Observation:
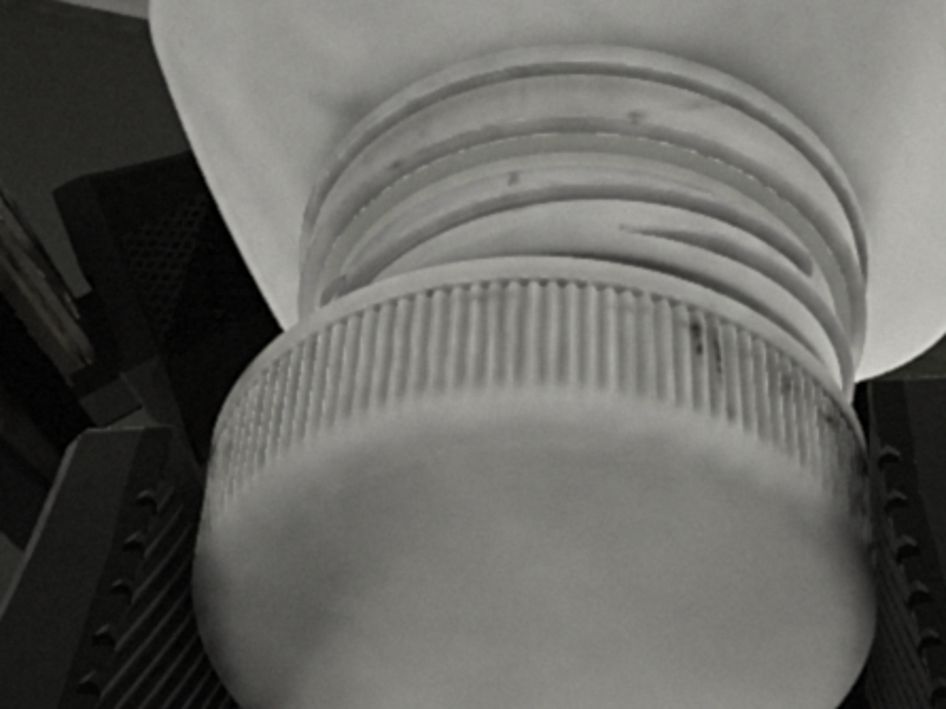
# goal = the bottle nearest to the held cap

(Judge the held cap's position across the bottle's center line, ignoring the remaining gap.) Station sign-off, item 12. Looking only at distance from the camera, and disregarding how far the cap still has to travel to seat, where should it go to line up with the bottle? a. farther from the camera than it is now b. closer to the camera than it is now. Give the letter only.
a
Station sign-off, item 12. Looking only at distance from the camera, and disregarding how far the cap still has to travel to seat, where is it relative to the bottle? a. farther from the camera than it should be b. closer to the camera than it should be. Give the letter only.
b
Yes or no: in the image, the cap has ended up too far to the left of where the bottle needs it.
Yes
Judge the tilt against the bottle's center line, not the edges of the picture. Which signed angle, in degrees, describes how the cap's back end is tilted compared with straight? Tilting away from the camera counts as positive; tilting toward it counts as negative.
-2°
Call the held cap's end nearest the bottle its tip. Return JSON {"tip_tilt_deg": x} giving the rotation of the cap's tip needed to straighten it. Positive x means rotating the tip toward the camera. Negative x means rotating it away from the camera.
{"tip_tilt_deg": 2}
